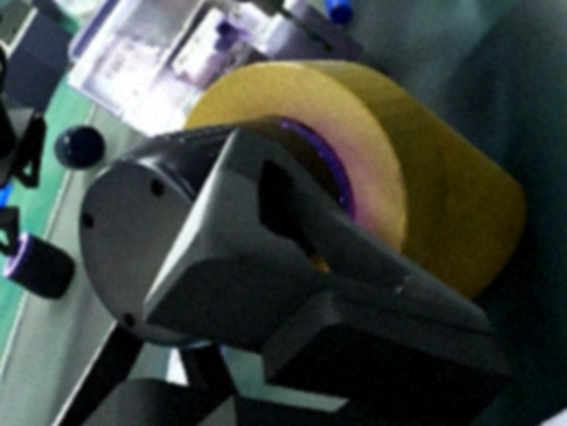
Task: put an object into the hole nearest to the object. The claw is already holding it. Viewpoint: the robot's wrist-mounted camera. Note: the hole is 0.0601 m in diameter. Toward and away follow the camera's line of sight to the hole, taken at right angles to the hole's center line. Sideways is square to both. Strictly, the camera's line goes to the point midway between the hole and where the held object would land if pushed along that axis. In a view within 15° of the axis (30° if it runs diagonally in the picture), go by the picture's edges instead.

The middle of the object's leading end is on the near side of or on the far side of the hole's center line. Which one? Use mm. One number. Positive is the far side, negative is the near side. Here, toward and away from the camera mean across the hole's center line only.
-1
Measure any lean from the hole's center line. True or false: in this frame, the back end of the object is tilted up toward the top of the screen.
False
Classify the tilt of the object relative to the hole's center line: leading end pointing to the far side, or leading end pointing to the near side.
far side
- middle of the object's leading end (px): (273, 201)
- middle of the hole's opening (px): (274, 203)
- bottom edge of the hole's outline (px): (305, 286)
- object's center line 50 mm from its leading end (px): (177, 243)
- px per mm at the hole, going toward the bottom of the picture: 3.0
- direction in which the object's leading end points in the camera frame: [0.51, -0.03, 0.86]
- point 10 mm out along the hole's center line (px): (257, 209)
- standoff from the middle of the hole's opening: 2 mm
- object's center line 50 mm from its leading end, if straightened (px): (169, 237)
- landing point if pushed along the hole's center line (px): (277, 200)
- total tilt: 3°
